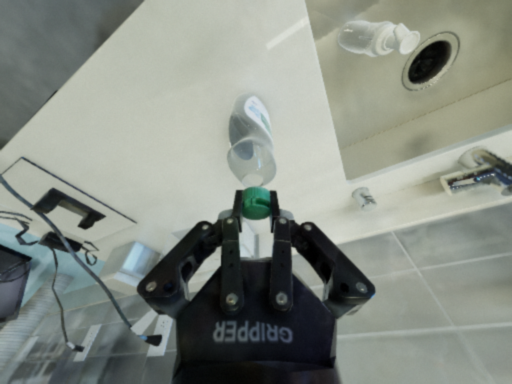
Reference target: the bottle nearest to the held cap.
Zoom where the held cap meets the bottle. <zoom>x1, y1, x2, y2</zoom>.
<zoom>200, 140, 300, 240</zoom>
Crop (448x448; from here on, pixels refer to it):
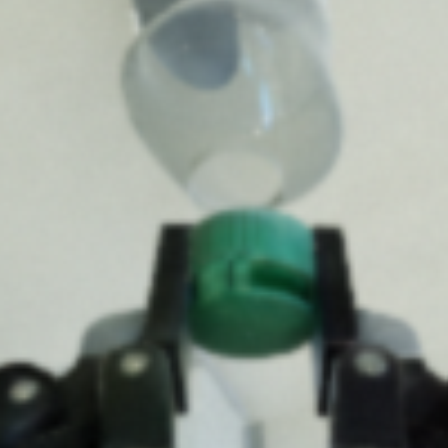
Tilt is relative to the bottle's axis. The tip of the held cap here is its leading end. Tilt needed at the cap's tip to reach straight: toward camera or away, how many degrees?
Away, 11°
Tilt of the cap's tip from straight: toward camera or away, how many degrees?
Toward, 11°
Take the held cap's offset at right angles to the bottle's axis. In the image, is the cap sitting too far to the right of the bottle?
Yes
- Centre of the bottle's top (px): (235, 177)
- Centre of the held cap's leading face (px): (250, 247)
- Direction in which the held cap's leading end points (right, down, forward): [0.00, -0.82, 0.57]
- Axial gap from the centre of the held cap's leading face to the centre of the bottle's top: 26.3 mm
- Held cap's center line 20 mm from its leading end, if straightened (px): (251, 317)
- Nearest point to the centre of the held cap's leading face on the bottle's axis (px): (236, 254)
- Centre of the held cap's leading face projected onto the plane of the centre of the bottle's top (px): (248, 171)
